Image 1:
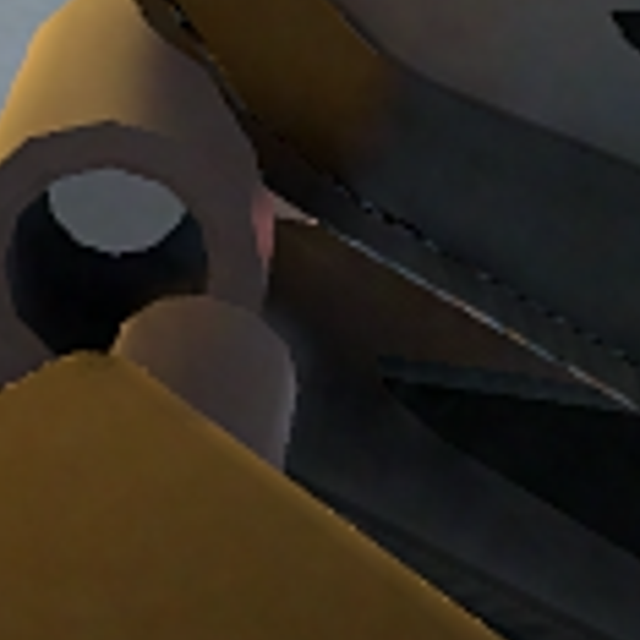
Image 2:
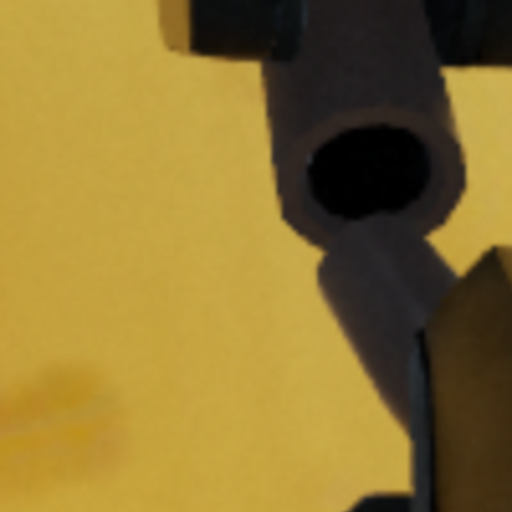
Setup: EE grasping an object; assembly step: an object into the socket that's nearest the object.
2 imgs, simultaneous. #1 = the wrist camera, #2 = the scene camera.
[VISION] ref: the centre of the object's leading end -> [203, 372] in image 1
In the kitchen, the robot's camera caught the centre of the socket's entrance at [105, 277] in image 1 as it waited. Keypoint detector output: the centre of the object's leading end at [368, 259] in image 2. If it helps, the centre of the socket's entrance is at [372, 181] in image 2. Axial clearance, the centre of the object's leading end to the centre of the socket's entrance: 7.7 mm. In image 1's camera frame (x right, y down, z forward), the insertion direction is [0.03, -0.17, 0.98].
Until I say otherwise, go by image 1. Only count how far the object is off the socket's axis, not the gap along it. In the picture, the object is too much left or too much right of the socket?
Too much right

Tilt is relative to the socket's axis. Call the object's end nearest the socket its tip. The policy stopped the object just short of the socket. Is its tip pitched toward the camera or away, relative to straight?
Its tip is pitched toward the camera.

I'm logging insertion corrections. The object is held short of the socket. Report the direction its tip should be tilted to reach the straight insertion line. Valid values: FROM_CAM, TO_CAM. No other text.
FROM_CAM

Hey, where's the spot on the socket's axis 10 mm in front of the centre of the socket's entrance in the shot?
[73, 392]

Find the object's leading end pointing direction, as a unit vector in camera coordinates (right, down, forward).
[0.16, -0.48, 0.86]

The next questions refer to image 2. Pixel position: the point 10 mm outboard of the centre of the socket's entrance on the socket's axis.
[400, 353]

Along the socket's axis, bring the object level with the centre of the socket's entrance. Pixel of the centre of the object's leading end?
[349, 133]

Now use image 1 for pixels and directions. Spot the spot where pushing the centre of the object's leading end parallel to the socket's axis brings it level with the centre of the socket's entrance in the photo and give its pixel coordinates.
[216, 286]

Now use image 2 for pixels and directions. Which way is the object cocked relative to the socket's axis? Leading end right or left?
Left

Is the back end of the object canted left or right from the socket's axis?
Right

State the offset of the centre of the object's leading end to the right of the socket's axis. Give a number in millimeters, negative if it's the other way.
-0.7

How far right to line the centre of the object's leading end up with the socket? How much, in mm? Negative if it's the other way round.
+0.7
